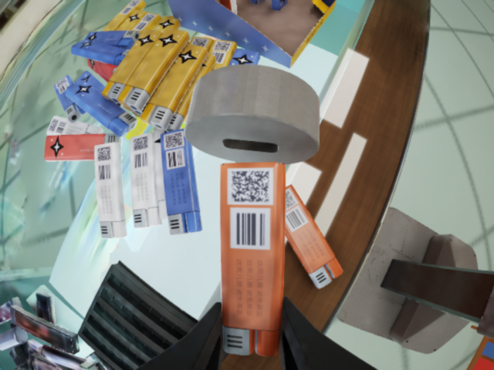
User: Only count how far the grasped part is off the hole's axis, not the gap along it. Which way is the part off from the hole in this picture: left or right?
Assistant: right
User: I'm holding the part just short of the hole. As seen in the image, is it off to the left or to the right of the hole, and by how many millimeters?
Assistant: To the right, 1.9 mm
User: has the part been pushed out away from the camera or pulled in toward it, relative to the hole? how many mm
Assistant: pulled in toward the camera, 17.7 mm
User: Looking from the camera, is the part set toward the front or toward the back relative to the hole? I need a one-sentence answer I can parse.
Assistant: It is set toward the front.
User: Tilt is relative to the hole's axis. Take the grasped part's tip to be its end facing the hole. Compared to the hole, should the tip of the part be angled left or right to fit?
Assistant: Right.
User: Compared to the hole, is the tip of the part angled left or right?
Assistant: Left.
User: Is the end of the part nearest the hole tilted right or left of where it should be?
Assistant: left
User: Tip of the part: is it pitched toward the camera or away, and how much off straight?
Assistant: Toward, 9°
